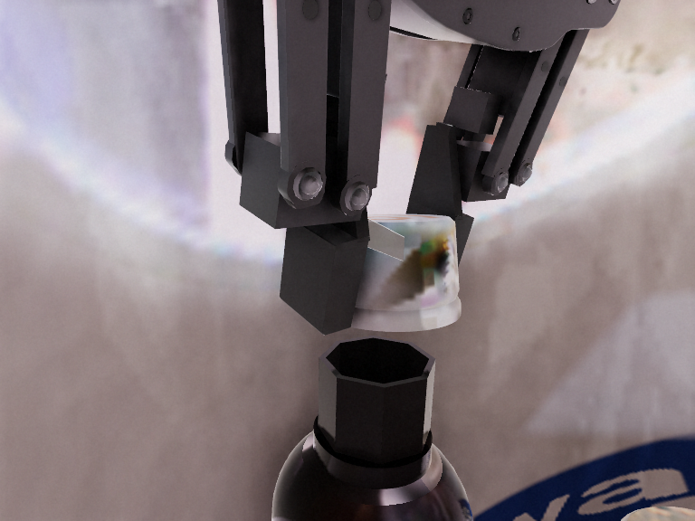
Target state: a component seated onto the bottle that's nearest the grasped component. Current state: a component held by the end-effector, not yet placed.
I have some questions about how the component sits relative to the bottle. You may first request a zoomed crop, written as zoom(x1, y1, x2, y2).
zoom(270, 160, 530, 420)
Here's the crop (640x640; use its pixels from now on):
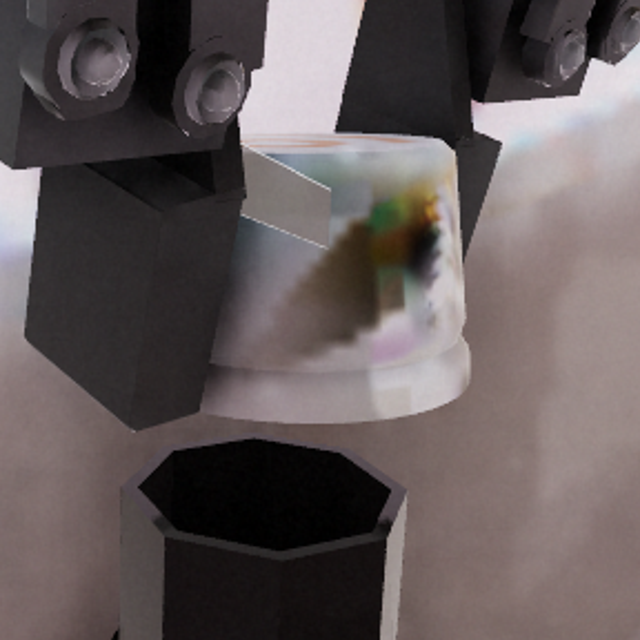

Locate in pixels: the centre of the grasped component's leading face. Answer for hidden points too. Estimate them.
(293, 371)

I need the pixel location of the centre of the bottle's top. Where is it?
(266, 488)

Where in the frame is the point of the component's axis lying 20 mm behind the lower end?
(291, 153)

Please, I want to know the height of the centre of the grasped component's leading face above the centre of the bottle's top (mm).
10.5 mm

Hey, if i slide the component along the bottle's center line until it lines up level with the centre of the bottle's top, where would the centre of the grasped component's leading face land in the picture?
(288, 477)

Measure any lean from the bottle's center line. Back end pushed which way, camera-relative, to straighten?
Toward the camera.

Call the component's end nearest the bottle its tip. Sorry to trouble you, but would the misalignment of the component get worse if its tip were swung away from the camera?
No

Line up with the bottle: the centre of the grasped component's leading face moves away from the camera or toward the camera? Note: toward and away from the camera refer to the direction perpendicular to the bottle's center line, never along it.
Toward

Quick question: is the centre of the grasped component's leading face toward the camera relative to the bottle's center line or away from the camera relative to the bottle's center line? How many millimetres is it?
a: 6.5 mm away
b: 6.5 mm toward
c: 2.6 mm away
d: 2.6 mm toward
c

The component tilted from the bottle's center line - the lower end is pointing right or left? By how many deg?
Right, 3.2°

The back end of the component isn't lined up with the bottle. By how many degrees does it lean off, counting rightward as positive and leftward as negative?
-3.2°

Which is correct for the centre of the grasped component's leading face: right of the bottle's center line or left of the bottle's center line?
Right

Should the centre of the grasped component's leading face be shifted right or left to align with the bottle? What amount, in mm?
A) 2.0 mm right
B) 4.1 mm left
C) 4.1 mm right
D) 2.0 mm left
D
